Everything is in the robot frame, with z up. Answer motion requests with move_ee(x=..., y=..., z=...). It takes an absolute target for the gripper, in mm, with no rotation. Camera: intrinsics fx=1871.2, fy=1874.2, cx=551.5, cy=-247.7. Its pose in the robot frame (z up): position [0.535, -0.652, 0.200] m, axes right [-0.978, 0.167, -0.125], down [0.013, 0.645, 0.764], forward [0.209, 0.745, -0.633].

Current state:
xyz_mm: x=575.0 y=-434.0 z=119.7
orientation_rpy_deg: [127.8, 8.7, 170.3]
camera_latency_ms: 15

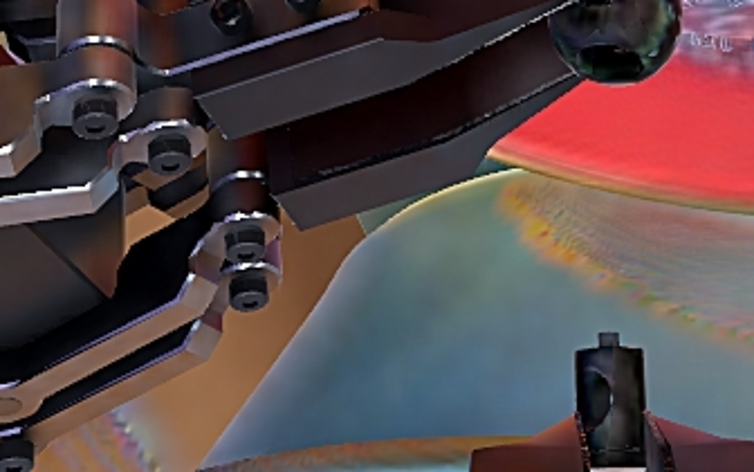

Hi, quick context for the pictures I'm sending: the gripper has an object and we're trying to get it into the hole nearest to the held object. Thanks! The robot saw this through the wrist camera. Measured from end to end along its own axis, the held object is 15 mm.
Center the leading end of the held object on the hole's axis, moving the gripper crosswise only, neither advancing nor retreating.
move_ee(x=579.1, y=-432.3, z=119.7)

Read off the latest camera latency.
15 ms
